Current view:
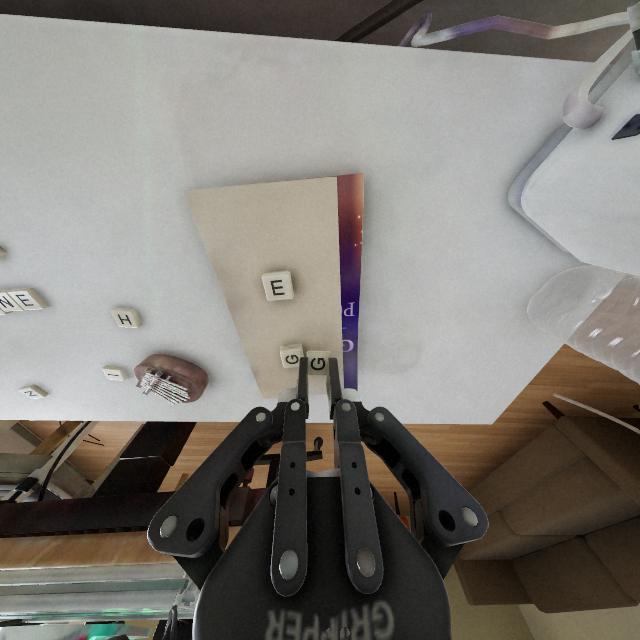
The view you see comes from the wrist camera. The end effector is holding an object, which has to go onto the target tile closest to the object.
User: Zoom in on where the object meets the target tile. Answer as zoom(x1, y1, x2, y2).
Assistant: zoom(250, 280, 390, 420)
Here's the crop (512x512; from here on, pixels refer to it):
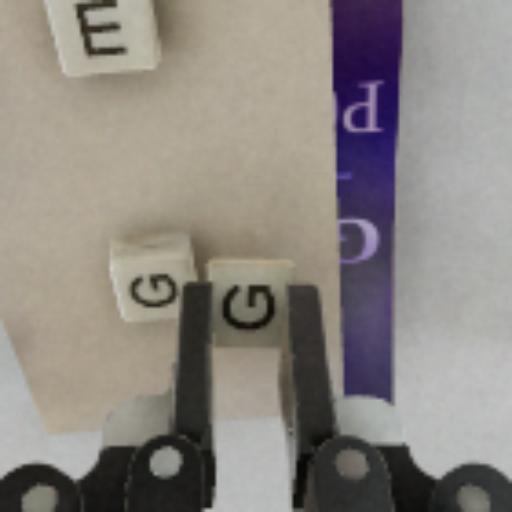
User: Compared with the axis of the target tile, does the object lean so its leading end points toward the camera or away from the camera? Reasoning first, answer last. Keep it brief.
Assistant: Leading end at (249, 300)
10 mm back along its center line: (251, 316)
If it were straight, that would be at (250, 333)
The difference has a component of 14.4 px toward the camera
At about 3.4 px/mm, that's 14.4 / 3.4 = 4.2 mm
Its back end leans asin(4.2 / 10) = 25° that way, so its leading end points away from the camera
Answer: Away
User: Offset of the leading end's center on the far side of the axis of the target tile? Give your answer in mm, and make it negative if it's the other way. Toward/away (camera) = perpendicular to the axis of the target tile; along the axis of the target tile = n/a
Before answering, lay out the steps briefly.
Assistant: Leading end at (249, 300), target tile at (154, 292)
Gap along the axis ≈ 9.9 mm
Pushed straight on, it lands at (249, 270)
Its miss has a component of 27.4 px toward the camera
Scale that way ≈ 3.14 px/mm
Offset = 27.4 / 3.14 = 8.7 mm
Answer: -8.7
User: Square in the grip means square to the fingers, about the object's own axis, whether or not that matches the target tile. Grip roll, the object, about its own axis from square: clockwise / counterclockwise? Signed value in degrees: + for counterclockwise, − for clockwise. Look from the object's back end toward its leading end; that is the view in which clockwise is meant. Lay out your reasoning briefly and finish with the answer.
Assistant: Across its leading end, its midline runs from (206, 299) to (292, 300)
Square in the fingers, that would run from (206, 300) to (292, 300)
So it's rolled about 1° clockwise
Answer: -1
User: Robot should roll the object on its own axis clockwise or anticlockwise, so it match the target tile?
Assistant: anticlockwise
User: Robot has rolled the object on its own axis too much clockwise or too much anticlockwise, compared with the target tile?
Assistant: clockwise
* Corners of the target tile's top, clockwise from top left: (107, 264), (189, 258), (199, 318), (122, 324)
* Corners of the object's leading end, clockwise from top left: (207, 257), (294, 259), (291, 341), (205, 341)
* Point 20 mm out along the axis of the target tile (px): (145, 357)
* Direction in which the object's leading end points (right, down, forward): [-0.05, -0.12, 0.99]
